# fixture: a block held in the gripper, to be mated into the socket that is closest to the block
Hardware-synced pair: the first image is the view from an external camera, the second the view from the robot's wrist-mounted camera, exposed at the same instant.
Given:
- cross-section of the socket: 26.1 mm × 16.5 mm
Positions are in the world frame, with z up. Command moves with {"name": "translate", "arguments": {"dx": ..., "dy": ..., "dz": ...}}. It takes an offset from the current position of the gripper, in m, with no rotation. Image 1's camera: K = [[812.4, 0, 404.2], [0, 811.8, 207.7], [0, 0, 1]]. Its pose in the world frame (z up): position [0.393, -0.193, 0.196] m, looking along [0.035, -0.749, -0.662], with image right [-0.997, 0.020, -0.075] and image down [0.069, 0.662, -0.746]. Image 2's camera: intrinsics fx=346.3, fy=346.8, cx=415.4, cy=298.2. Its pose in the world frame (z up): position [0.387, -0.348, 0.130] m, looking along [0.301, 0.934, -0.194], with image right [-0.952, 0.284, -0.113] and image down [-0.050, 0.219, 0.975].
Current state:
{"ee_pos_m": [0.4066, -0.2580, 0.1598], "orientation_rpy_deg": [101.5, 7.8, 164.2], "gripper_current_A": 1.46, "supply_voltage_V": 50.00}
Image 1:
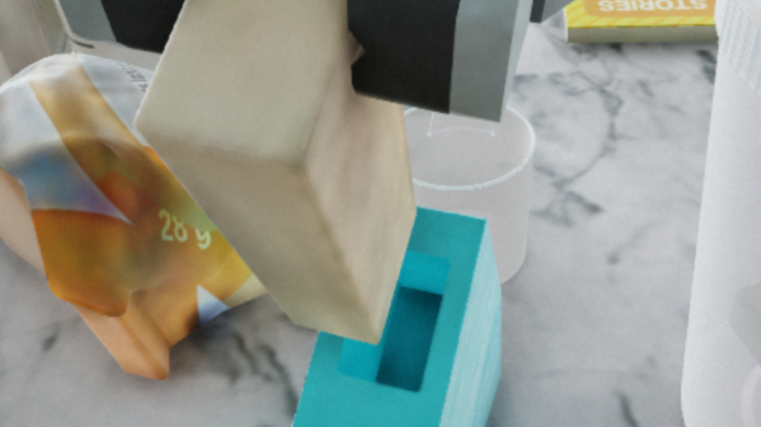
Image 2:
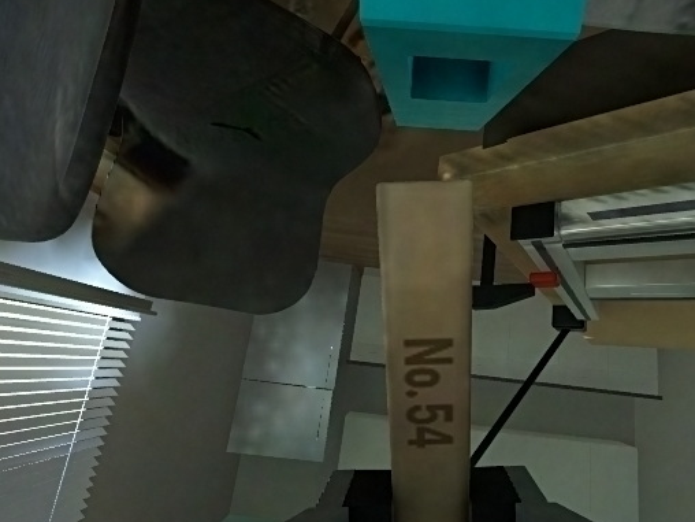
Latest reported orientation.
[101.5, 7.8, 164.2]
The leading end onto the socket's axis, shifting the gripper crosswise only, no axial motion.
{"name": "translate", "arguments": {"dx": -0.0033, "dy": 0.0047, "dz": -0.0022}}
